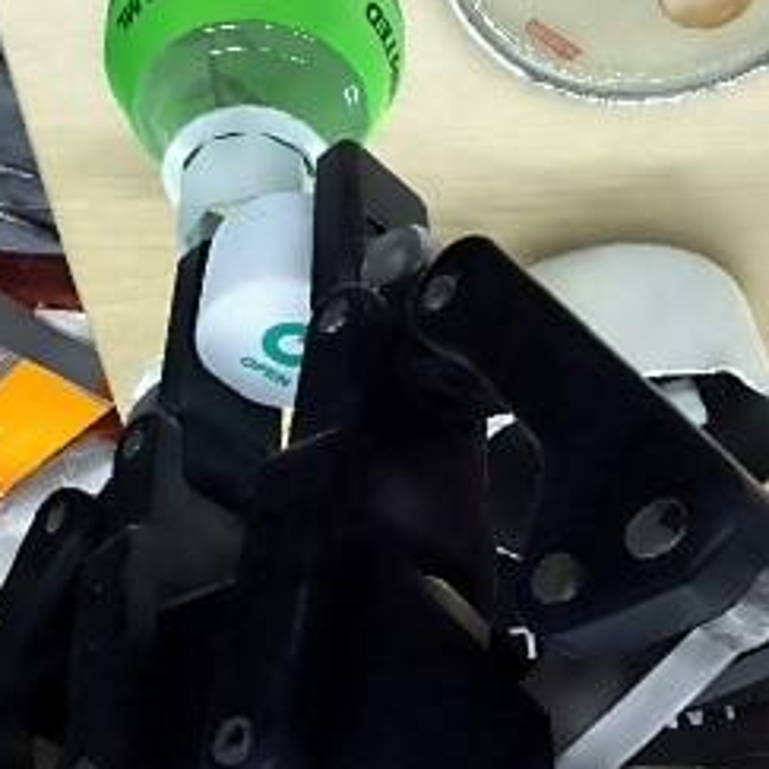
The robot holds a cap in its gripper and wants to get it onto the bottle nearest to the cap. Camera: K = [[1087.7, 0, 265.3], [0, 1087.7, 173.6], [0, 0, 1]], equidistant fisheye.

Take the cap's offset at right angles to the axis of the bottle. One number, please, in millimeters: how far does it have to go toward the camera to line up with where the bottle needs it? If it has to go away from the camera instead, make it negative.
-4.5 mm
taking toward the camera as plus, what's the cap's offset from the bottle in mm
+4.5 mm
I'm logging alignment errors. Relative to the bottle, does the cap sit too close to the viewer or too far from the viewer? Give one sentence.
It sits too close to the viewer.
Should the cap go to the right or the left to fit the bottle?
It should go to the left.
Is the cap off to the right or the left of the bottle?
It's off to the right.
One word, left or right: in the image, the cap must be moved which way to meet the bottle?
left
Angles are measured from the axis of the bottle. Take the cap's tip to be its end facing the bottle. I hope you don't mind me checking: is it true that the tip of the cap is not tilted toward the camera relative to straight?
Yes
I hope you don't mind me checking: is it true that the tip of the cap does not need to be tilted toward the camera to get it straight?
No
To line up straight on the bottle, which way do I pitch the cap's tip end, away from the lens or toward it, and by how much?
Toward the lens, 5°
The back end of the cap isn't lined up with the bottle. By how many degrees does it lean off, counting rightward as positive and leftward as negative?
-4°
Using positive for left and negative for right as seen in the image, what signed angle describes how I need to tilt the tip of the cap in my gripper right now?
4°
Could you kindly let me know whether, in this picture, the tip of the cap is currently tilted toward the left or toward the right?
The tip is tilted toward the right.
